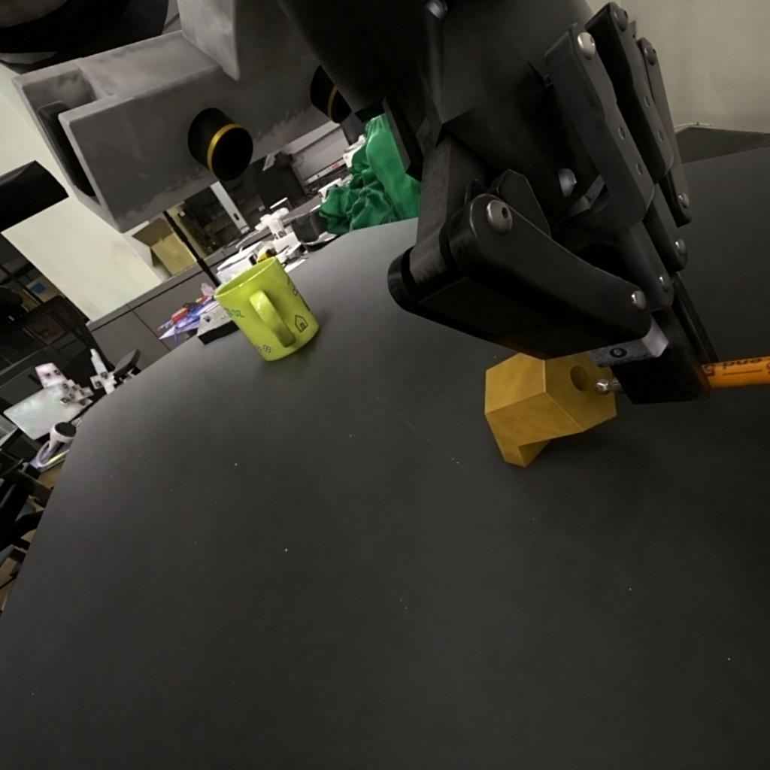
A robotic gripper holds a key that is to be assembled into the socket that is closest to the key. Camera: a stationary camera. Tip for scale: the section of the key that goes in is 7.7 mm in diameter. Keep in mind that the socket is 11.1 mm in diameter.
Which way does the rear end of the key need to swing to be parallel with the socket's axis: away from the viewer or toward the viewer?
Toward
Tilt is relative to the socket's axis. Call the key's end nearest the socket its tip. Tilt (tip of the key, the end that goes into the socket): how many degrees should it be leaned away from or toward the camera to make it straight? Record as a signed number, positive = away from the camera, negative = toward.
7°
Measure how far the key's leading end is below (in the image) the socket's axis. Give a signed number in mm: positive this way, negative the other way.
+5.5
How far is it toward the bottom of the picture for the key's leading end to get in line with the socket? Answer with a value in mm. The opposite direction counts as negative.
-5.5
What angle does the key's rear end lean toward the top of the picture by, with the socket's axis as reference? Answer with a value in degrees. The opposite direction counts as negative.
-12
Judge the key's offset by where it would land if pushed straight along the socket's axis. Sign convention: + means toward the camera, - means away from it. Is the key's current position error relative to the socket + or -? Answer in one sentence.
The error is -.
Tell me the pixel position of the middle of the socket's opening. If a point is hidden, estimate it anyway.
x=580, y=378
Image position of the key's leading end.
x=596, y=387
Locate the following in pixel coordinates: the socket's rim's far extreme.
x=589, y=375
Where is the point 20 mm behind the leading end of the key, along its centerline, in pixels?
x=655, y=381
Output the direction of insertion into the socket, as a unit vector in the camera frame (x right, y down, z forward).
[-0.39, 0.30, 0.87]
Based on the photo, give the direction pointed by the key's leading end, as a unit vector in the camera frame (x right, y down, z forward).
[-0.56, 0.12, 0.82]
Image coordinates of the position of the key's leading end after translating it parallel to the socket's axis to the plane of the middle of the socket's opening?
x=590, y=389
